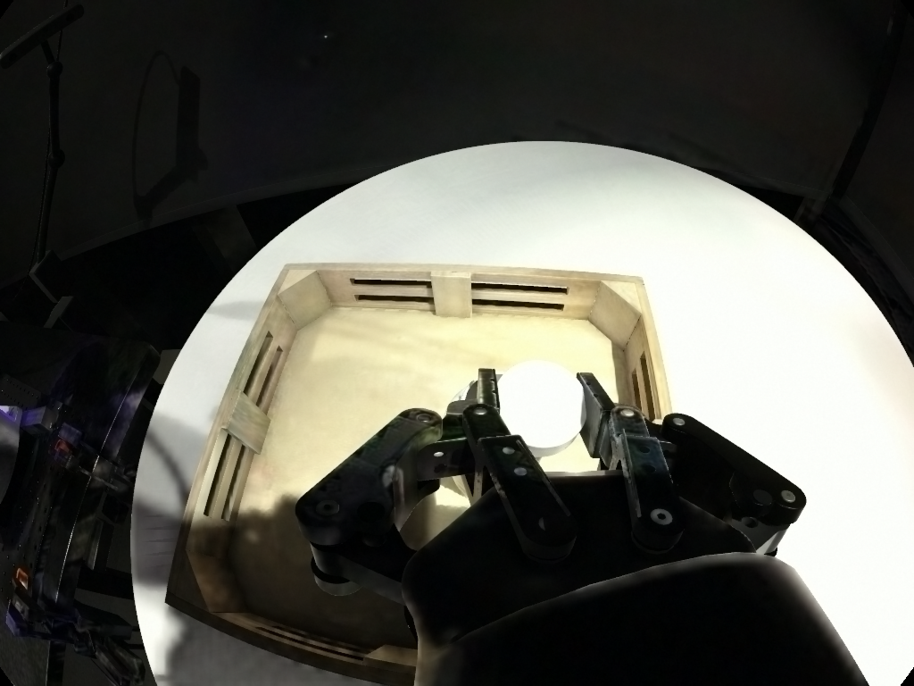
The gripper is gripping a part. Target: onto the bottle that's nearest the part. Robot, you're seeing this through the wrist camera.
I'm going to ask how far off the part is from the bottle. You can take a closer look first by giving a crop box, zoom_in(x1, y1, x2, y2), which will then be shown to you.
zoom_in(450, 270, 720, 540)
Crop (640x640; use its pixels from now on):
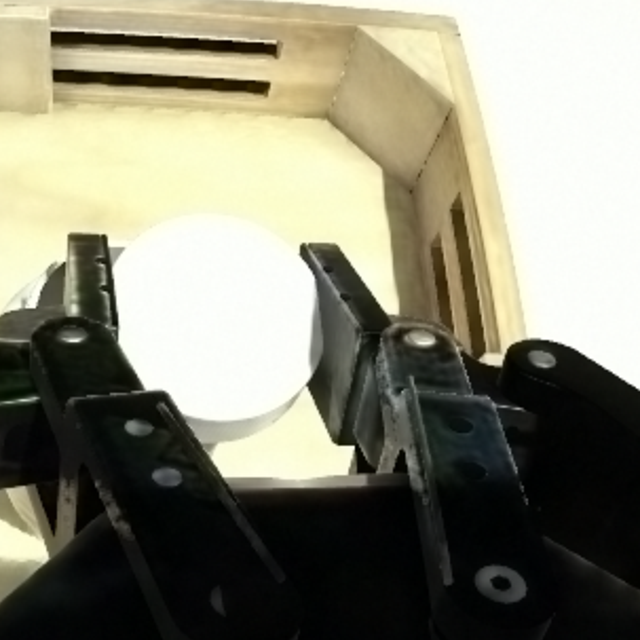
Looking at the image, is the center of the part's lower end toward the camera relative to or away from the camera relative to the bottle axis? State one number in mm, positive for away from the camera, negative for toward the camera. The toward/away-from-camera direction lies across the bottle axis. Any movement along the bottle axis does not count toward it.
-4.6
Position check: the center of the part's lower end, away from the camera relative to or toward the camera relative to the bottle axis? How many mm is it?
4.6 mm toward
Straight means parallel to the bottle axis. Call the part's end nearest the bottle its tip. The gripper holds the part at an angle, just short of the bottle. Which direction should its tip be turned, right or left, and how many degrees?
Right, 3.2 degrees
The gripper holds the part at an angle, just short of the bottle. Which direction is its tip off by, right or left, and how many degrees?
Left, 3.2 degrees
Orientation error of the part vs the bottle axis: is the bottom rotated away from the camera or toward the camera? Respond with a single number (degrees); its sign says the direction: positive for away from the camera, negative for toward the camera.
0.1
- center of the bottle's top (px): x=117, y=316
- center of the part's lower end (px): x=205, y=338
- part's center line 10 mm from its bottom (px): x=215, y=314
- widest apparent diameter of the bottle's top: 183 px
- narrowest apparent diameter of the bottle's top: 161 px
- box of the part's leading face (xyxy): [95, 242, 311, 443]
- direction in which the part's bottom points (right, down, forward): [0.00, 0.57, 0.82]
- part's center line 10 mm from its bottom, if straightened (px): x=212, y=313
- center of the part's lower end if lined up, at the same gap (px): x=119, y=299
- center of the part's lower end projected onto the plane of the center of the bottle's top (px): x=200, y=353
